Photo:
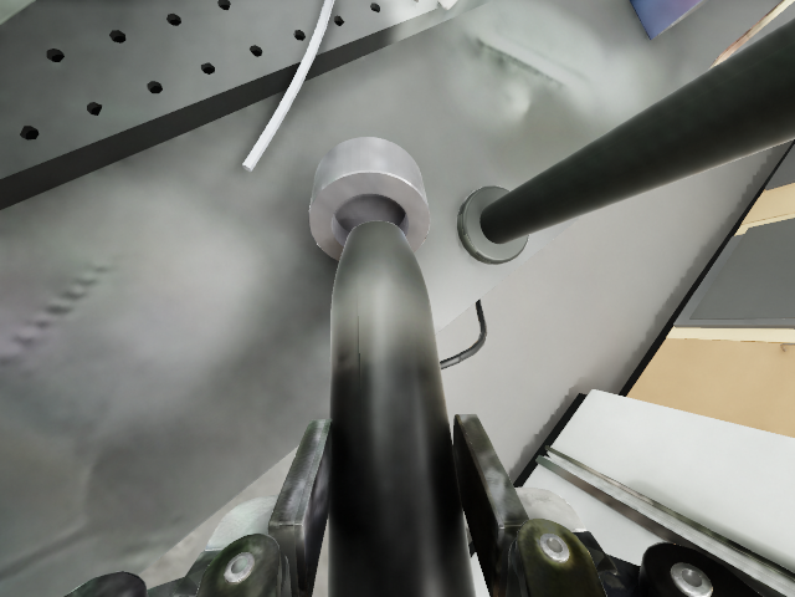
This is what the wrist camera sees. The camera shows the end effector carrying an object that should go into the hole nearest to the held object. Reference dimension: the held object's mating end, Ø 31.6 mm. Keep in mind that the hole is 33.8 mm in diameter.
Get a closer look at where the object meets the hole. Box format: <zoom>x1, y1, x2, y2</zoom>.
<zoom>130, 60, 600, 530</zoom>
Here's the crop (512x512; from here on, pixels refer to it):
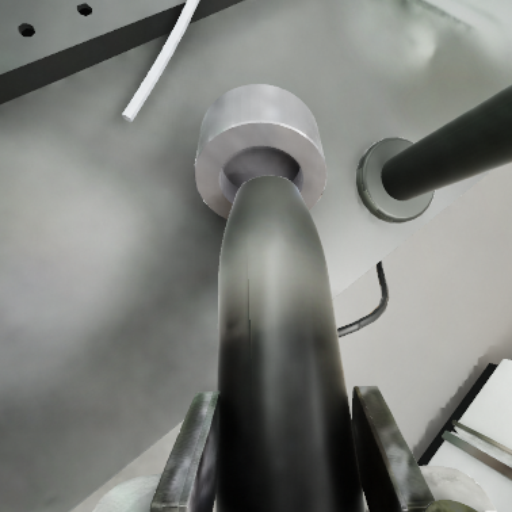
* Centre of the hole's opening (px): [261, 182]
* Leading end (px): [267, 193]
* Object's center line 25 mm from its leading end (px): [271, 247]
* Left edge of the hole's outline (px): [219, 184]
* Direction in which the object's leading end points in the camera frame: [-0.09, -0.89, 0.44]
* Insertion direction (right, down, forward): [-0.08, -0.79, 0.60]
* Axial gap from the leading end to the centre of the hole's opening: 3 mm
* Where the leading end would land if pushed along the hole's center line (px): [267, 189]
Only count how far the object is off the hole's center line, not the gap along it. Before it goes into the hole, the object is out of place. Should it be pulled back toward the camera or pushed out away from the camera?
Pulled back
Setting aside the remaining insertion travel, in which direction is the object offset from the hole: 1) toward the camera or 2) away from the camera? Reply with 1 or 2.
2
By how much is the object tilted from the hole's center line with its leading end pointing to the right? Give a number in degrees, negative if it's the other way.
-1
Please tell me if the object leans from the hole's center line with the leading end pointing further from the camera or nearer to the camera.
Nearer
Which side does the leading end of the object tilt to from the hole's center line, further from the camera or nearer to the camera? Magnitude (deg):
11° nearer
